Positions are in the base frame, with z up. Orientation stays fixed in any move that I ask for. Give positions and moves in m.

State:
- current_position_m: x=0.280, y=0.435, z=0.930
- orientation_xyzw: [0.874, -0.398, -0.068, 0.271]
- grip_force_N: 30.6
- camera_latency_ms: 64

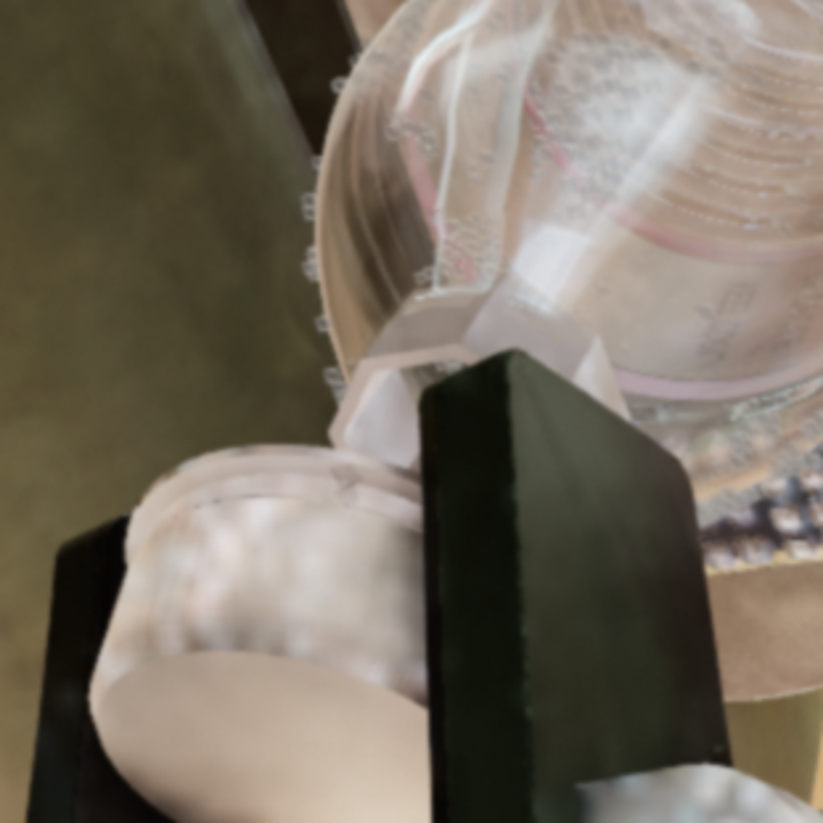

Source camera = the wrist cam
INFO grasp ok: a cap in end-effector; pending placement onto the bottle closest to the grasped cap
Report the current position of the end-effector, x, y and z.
x=0.280, y=0.435, z=0.930
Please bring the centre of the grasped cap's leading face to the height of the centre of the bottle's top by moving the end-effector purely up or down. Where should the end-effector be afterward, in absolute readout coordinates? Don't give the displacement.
x=0.280, y=0.435, z=0.899
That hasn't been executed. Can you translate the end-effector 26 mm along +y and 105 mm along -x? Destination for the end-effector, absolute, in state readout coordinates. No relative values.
x=0.175, y=0.461, z=0.930
